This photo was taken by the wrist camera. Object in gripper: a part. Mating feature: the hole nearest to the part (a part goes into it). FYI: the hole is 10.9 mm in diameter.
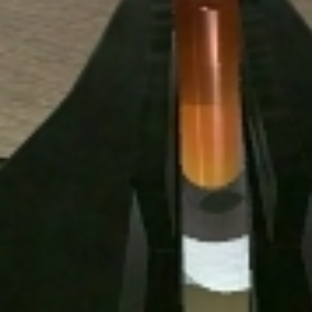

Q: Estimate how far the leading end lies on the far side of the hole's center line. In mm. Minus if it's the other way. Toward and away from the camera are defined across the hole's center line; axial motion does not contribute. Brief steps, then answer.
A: Leading end at (212, 164), hole at (216, 182)
Gap along the axis ≈ 3.5 mm
Pushed straight in, it lands at (213, 172)
Its miss has a component of 10.0 px away from the camera
Scale that way ≈ 5.2 px/mm
Offset = 10.0 / 5.2 = 1.9 mm
Answer: 1.9
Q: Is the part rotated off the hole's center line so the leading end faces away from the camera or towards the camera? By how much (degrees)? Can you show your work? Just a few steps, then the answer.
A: If it were straight, the part would be seen about 23° from end-on
It's seen about 33° from end-on
Its tail end leans 33 - 23 = 10° away from the camera, so its leading end points towards the camera
Answer: 10 degrees towards
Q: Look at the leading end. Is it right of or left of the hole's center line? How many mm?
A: 0.1 mm left
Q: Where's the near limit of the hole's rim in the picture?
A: (222, 210)
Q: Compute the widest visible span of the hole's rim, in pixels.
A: 64
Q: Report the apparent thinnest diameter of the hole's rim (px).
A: 57
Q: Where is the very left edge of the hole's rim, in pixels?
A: (185, 188)
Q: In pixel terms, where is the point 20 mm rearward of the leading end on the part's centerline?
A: (211, 92)
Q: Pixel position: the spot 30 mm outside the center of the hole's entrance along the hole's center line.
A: (200, 104)
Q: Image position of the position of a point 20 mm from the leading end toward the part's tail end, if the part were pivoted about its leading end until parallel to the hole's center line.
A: (201, 113)
